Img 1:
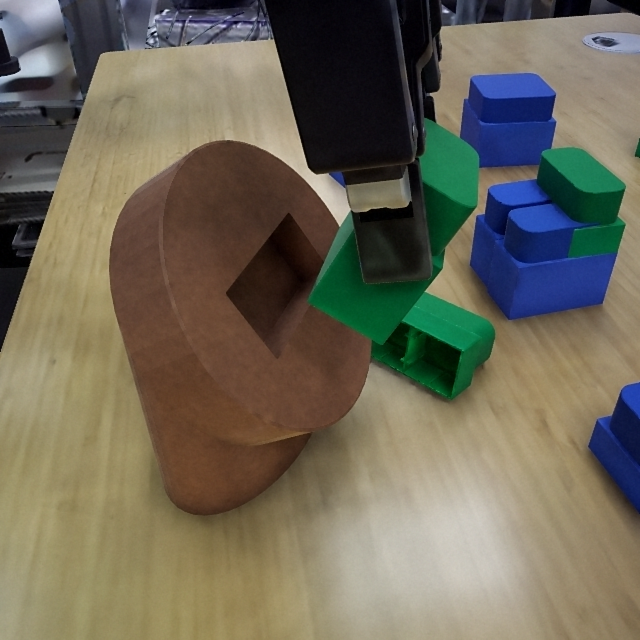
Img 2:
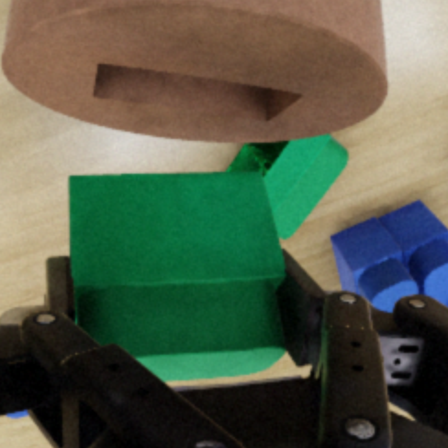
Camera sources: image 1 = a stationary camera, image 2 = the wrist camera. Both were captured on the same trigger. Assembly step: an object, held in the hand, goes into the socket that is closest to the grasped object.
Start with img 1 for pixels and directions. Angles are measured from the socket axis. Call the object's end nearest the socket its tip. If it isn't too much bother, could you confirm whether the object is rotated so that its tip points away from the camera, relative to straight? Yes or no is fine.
Yes
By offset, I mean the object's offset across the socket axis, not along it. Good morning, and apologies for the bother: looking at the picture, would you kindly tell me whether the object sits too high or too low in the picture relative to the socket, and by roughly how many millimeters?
Too low, by 11.9 mm
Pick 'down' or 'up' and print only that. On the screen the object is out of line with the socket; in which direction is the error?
down
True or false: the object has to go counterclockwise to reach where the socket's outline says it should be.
False.
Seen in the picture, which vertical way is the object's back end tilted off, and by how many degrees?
Up, 28°
